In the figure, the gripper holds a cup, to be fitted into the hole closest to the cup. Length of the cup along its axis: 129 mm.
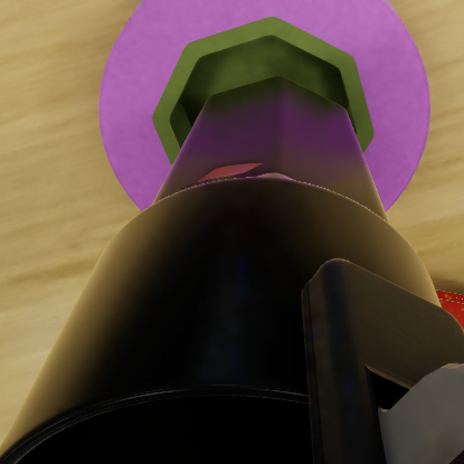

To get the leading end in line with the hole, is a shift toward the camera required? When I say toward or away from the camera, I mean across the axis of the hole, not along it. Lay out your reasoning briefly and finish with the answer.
Leading end at (271, 161), hole at (263, 126)
Gap along the axis ≈ 15.7 mm
Pushed straight in, it lands at (270, 138)
Its miss has a component of 11.4 px away from the camera
Scale that way ≈ 2.91 px/mm
Offset = 11.4 / 2.91 = 3.9 mm
So: Yes

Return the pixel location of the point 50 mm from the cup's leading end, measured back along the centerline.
(264, 257)

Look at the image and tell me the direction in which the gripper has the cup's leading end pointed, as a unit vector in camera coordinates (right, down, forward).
[0.07, -0.49, 0.87]
